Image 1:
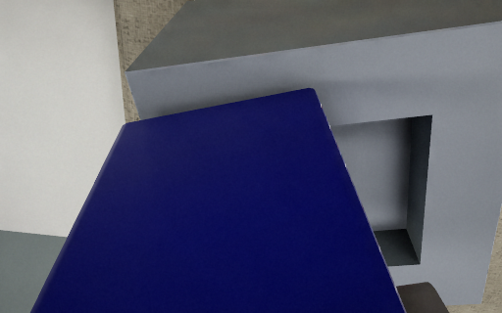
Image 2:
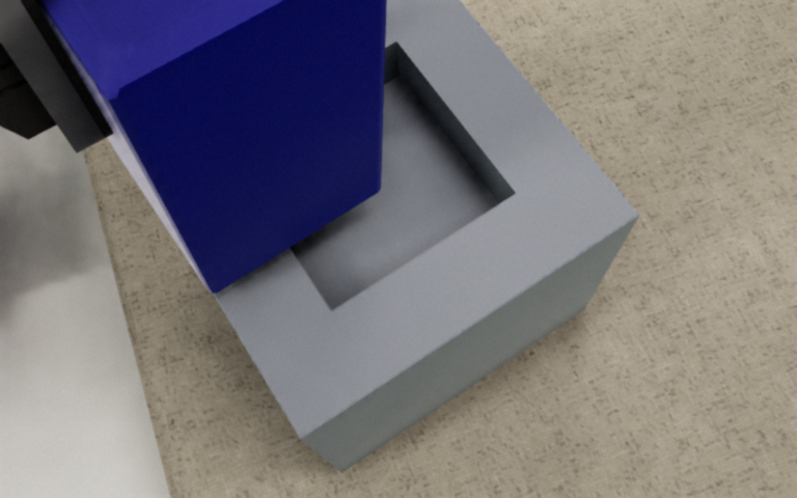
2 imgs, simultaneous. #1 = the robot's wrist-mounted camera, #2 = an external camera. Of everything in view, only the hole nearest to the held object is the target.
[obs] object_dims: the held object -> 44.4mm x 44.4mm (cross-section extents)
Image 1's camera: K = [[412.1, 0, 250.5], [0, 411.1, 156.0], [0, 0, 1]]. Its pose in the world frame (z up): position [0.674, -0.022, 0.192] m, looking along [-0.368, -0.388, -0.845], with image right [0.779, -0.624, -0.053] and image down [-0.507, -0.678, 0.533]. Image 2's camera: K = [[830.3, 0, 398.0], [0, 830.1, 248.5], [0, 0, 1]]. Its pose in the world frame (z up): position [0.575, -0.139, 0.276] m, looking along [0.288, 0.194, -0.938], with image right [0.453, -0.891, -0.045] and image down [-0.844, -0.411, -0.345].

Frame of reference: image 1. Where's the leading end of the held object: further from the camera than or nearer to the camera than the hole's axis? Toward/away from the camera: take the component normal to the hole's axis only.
nearer

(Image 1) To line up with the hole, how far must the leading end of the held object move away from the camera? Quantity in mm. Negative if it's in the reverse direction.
11.4

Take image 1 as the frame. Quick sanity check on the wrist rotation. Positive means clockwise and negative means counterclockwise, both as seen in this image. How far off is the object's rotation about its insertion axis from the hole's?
-2°

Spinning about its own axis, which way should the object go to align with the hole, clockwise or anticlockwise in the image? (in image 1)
It should go clockwise.

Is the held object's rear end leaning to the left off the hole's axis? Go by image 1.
no

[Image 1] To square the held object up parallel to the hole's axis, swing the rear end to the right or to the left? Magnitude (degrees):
5° left
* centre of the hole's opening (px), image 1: [330, 206]
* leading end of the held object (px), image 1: [236, 182]
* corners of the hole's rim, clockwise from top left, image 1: [223, 137], [433, 113], [420, 264], [253, 275]
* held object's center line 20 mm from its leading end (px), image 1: [237, 238]
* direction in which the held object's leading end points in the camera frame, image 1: [-0.03, -0.54, 0.84]
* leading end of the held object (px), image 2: [246, 168]
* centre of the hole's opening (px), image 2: [365, 168]
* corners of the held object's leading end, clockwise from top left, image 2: [111, 145], [277, 54], [383, 191], [212, 297]
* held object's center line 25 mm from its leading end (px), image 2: [229, 109]
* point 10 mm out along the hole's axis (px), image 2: [362, 148]
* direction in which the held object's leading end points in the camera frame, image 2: [-0.03, 0.37, 0.93]
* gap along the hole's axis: 3.9 mm
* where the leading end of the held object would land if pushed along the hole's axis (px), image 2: [250, 175]
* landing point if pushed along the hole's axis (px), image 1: [238, 173]
